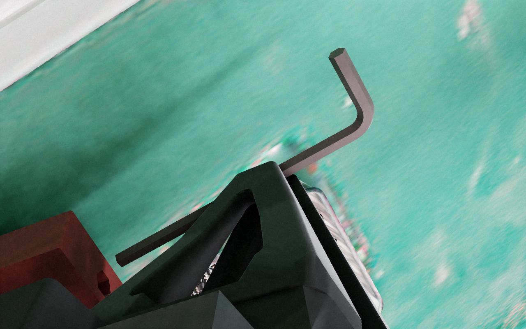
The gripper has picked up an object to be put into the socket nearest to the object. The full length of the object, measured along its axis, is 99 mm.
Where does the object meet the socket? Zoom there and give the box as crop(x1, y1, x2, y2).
crop(60, 179, 210, 329)
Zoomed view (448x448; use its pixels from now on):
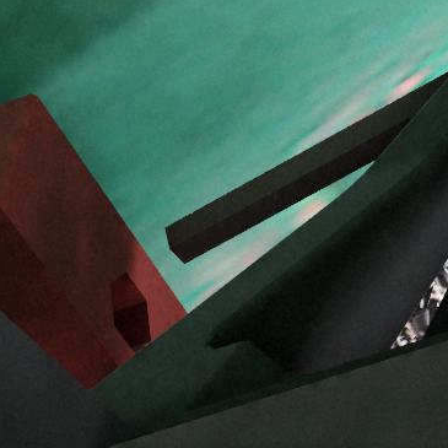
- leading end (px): [179, 242]
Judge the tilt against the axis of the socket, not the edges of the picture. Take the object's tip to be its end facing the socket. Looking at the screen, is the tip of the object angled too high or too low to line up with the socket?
Too low
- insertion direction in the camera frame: [-0.94, 0.34, 0.10]
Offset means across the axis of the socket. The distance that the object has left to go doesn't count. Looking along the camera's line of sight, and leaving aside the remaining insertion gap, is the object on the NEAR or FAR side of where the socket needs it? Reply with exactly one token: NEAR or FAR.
FAR
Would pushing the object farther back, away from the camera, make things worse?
Yes
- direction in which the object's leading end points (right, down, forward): [-0.86, 0.48, 0.18]
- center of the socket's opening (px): [130, 312]
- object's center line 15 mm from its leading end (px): [288, 183]
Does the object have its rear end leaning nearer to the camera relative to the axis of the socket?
yes
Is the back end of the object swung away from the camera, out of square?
No
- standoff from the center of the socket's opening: 7.0 mm
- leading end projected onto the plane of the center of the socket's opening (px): [123, 262]
